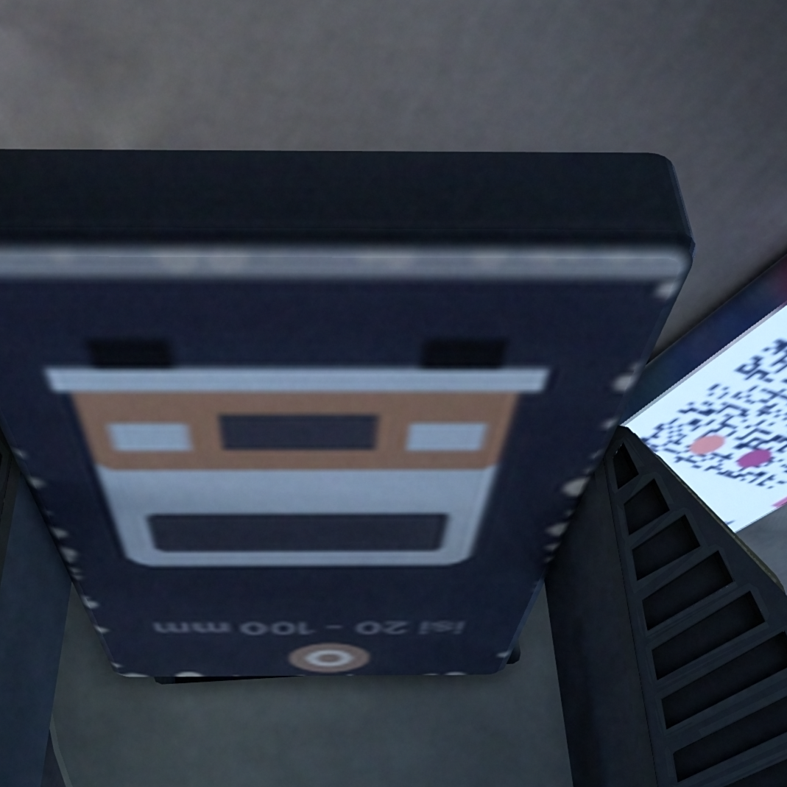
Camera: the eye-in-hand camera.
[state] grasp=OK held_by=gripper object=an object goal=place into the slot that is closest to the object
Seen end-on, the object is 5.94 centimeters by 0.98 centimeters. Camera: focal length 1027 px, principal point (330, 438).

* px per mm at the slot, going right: 5.9
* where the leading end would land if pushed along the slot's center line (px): (310, 676)
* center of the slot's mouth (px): (336, 640)
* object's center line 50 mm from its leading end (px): (310, 487)
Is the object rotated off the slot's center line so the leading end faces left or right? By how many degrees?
left, 1 degree
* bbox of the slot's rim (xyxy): [152, 598, 522, 685]
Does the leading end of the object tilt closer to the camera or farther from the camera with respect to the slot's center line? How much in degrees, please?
farther, 1 degree
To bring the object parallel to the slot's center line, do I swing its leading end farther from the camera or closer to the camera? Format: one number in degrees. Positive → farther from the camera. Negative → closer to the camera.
-1
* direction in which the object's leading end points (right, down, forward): [-0.02, 0.54, 0.84]
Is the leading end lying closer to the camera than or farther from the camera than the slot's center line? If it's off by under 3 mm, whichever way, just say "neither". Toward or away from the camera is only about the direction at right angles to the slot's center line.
closer
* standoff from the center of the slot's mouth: 12.8 mm
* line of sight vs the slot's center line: 22 degrees
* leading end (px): (309, 648)
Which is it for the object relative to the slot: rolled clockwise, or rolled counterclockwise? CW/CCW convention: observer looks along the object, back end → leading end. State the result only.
clockwise
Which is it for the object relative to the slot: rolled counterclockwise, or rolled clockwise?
clockwise
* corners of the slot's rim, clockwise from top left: (154, 618), (511, 598), (522, 663), (152, 685)
